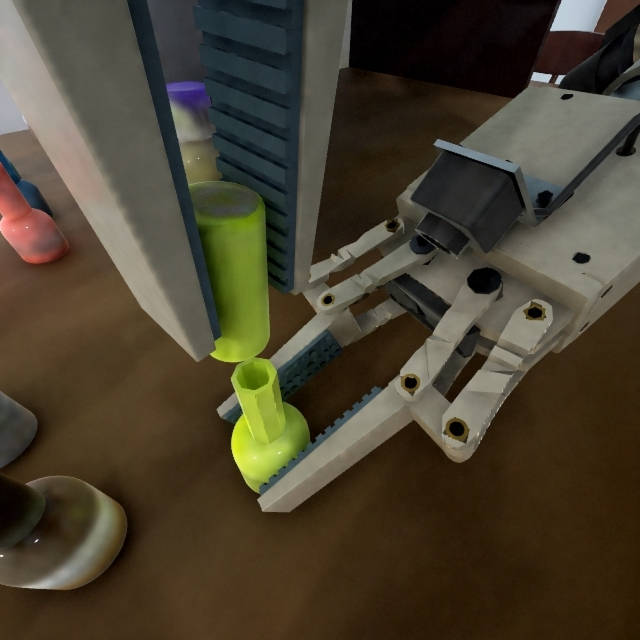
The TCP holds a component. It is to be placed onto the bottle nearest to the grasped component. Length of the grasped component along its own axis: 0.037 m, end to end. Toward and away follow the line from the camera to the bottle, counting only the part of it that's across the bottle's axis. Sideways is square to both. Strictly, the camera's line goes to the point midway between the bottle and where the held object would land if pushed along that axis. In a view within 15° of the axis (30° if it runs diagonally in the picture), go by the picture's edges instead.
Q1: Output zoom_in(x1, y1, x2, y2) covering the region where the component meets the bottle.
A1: zoom_in(110, 160, 400, 450)
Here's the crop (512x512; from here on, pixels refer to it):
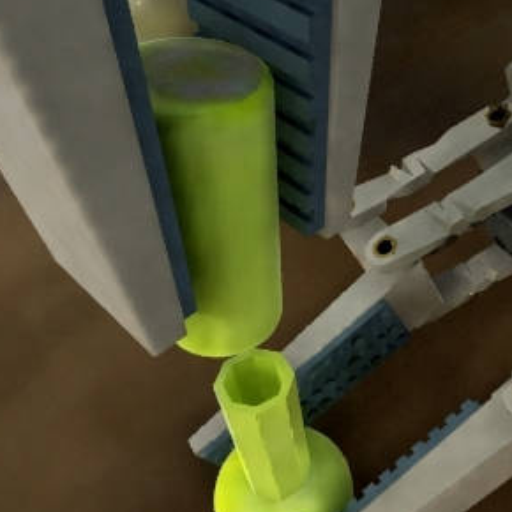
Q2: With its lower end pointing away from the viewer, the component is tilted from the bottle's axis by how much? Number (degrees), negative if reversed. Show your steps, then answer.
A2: If it were straight, the component would be seen about 42° from end-on
It's seen about 40° from end-on
Its top leans 42 - 40 = 2° toward the viewer, so its lower end points away from the viewer
=> 2
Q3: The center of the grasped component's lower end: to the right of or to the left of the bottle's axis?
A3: Left
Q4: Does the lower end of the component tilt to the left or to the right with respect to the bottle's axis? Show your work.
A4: Lower end at (224, 312)
30 mm back along its center line: (193, 132)
If it were straight, that would be at (171, 131)
The difference has a component of 21.6 px to the right
At about 9.75 px/mm, that's 21.6 / 9.75 = 2.2 mm
Its top leans asin(2.2 / 30) = 4° that way, so its lower end points to the left
=> Left
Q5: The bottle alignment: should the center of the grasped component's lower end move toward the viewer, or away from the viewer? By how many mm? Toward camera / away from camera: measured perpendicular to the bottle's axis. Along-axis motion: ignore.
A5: Toward, 3.0 mm
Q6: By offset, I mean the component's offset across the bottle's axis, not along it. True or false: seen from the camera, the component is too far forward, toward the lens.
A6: False
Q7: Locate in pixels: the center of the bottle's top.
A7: (254, 379)
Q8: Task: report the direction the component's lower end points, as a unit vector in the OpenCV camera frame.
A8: [-0.08, 0.68, 0.73]
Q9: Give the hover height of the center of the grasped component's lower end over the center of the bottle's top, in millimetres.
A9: 14.2 mm
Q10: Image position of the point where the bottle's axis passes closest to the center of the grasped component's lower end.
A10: (239, 324)
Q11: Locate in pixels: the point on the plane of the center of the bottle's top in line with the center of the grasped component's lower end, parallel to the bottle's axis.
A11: (240, 368)
